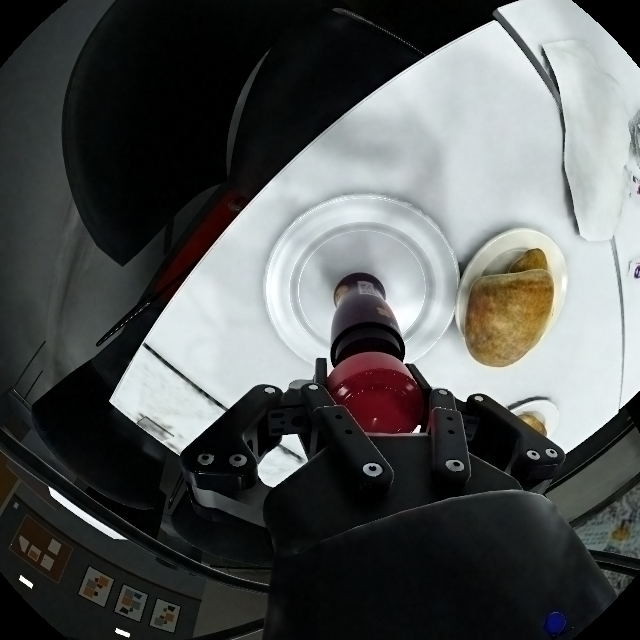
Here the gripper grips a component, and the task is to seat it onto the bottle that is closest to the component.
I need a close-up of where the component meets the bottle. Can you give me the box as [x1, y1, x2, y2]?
[300, 300, 460, 460]
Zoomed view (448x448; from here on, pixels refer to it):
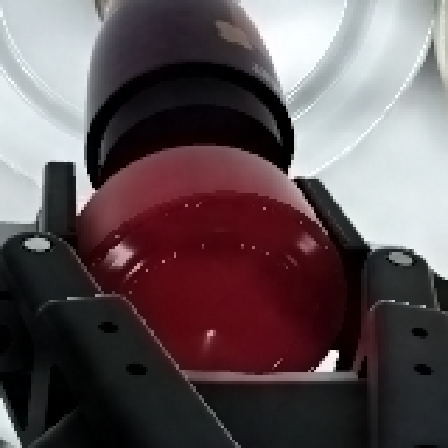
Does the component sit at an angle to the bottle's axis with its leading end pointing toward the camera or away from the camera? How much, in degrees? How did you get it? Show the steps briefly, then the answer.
Leading end at (193, 260)
20 mm back along its center line: (209, 318)
If it were straight, that would be at (201, 337)
The difference has a component of 15.6 px toward the camera
At about 3.69 px/mm, that's 15.6 / 3.69 = 4.2 mm
Its tail end leans asin(4.2 / 20) = 12° that way, so its leading end points away from the camera
So: Away, 12°
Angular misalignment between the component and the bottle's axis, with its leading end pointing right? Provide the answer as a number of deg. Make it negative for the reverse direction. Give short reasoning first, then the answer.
Leading end at (193, 260)
20 mm back along its center line: (209, 318)
If it were straight, that would be at (201, 337)
The difference has a component of 9.9 px right
At about 5.72 px/mm, that's 9.9 / 5.72 = 1.7 mm
Its tail end leans asin(1.7 / 20) = 5° that way, so its leading end points left
So: -5
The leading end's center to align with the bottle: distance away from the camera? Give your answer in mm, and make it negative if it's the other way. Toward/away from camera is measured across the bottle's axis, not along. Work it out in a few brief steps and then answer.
Leading end at (193, 260), bottle at (194, 185)
Gap along the axis ≈ 23.7 mm
Pushed straight on, it lands at (185, 186)
Its miss has a component of 0.0 px away from the camera
Scale that way ≈ 3.56 px/mm
Offset = 0.0 / 3.56 = 0.0 mm
So: 0.0
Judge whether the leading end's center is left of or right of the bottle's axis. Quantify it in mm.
Left, 2.1 mm
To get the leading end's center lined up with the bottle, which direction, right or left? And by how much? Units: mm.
Right, 2.1 mm
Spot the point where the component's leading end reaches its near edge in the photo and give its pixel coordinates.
(176, 146)
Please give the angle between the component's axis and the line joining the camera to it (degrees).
32°
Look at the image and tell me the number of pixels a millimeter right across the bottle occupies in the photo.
4.6
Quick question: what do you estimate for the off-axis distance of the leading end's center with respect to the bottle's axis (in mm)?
2.1 mm
